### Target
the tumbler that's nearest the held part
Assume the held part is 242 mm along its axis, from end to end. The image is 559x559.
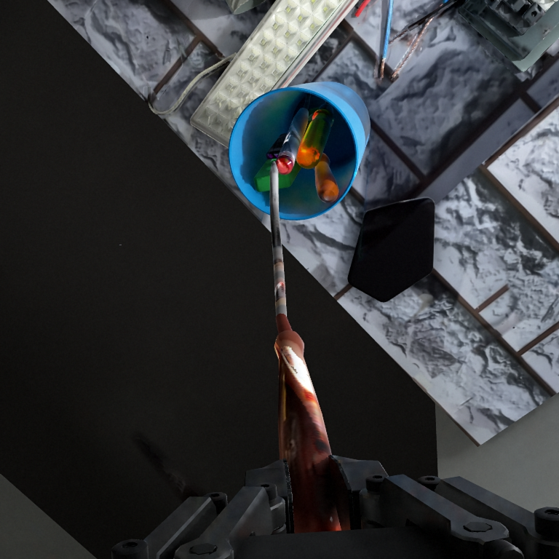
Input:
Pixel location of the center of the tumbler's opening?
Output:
(291, 156)
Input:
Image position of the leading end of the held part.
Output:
(273, 162)
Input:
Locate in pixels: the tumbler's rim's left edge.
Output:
(230, 154)
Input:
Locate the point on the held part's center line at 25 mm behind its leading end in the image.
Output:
(276, 184)
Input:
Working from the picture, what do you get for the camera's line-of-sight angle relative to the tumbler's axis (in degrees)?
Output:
14
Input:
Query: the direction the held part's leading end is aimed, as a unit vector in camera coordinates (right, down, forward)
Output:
[-0.08, -0.65, 0.75]
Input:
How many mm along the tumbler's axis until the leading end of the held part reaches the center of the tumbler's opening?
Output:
Unclear from nearly end-on: probably 2 to 42 mm. A side view would settle it.
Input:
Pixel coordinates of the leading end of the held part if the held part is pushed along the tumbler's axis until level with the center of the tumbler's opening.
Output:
(278, 158)
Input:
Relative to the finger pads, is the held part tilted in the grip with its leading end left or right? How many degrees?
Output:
1° left
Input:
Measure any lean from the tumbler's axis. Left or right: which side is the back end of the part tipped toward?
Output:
Right
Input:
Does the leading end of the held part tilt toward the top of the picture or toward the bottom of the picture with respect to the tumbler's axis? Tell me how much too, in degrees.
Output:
21° up
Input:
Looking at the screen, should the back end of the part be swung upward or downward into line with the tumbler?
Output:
upward
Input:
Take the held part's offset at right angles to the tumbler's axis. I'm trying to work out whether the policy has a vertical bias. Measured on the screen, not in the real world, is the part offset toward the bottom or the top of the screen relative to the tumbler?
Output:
Bottom
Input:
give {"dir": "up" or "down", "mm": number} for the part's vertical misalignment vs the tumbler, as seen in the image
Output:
{"dir": "down", "mm": 1.8}
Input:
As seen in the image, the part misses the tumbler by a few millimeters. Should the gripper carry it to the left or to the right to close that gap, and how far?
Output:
To the right, 8.5 mm
